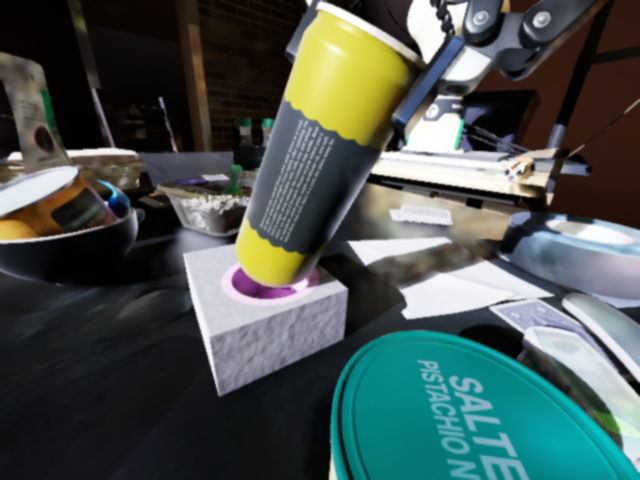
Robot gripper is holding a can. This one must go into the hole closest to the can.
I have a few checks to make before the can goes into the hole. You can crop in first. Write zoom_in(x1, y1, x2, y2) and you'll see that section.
zoom_in(40, 0, 430, 390)
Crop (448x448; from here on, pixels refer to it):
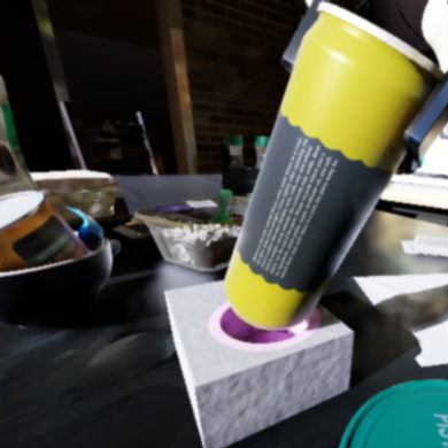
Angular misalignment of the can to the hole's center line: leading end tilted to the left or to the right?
left
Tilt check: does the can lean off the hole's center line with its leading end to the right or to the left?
left
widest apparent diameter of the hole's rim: 91 px
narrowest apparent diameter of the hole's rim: 47 px
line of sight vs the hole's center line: 59 degrees
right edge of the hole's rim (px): [310, 313]
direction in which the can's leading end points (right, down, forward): [-0.42, 0.73, 0.54]
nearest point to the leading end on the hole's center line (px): [265, 300]
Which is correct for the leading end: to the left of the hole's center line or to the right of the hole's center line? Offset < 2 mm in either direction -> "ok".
ok
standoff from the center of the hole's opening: 12.1 mm
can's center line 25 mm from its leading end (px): [279, 272]
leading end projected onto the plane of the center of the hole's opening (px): [267, 317]
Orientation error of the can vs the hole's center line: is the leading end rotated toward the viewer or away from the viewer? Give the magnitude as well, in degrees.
17 degrees away
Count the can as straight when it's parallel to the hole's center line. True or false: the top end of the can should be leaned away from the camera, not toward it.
True
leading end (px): [266, 300]
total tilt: 26 degrees
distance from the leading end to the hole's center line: 0.7 mm
